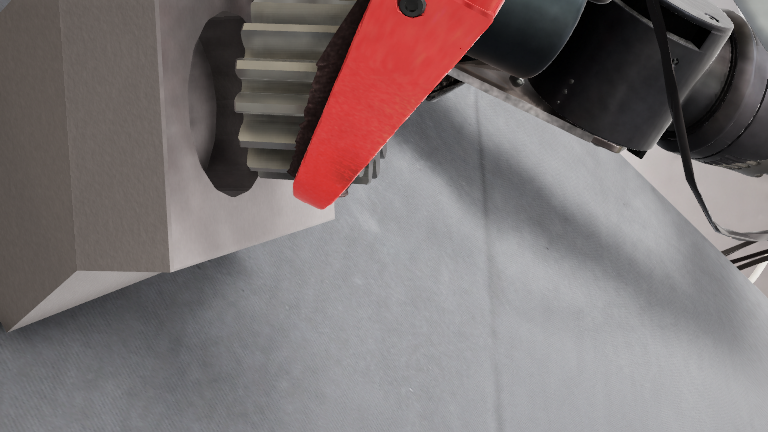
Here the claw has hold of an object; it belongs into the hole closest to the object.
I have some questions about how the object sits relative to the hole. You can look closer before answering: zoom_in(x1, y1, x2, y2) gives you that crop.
zoom_in(70, 0, 410, 340)
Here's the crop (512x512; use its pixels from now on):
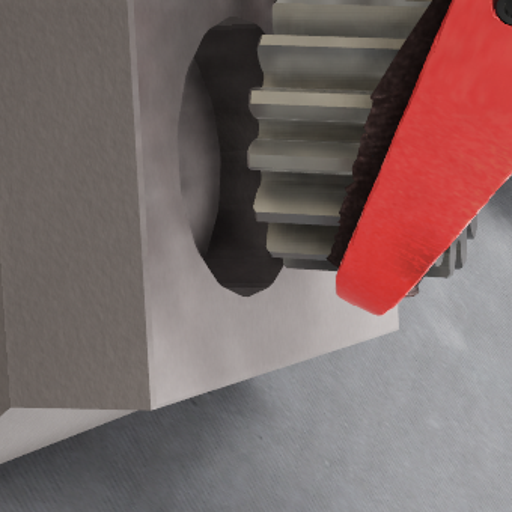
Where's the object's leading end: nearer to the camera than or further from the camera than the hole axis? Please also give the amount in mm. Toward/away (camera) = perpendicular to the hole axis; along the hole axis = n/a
2.8 mm nearer
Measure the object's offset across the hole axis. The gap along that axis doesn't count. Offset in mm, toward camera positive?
2.8 mm
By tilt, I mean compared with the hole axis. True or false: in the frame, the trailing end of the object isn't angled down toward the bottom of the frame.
False
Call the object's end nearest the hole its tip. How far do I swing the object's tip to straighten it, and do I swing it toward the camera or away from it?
7°, away from the camera
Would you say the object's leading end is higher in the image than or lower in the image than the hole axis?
higher
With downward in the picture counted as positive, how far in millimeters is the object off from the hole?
-4.2 mm
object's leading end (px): x=293, y=128
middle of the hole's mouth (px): x=245, y=157
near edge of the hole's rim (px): x=177, y=161
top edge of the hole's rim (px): x=238, y=16
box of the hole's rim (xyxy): [178, 18, 303, 296]
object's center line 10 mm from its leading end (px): x=357, y=130
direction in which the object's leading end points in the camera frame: [-0.98, -0.06, 0.21]
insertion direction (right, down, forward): [-0.95, 0.00, 0.33]
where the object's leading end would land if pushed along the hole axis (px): x=236, y=130
